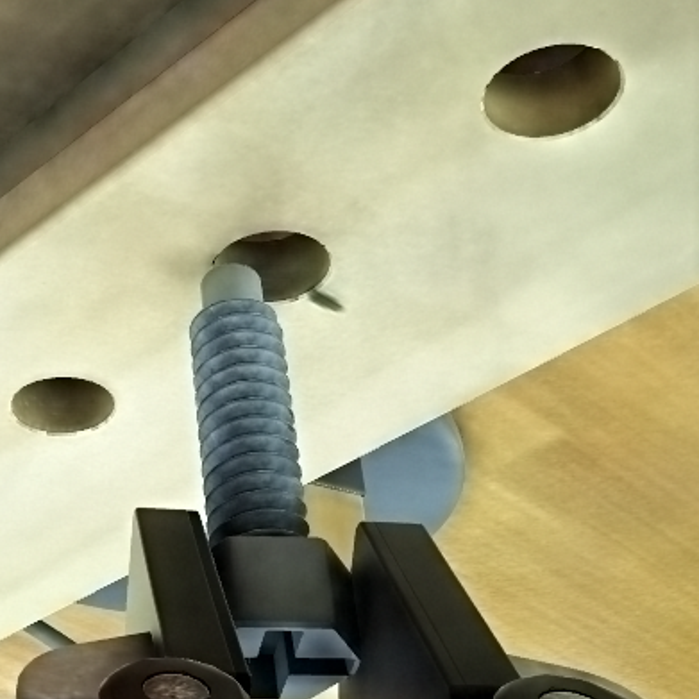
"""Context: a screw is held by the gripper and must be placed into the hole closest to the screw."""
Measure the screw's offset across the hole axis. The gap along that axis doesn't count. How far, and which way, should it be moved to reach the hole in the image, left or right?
5 mm right

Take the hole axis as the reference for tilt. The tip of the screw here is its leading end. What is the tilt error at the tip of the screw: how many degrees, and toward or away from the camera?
2° away from the camera

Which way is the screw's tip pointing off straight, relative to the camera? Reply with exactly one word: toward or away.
away

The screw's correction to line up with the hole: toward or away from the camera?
Away
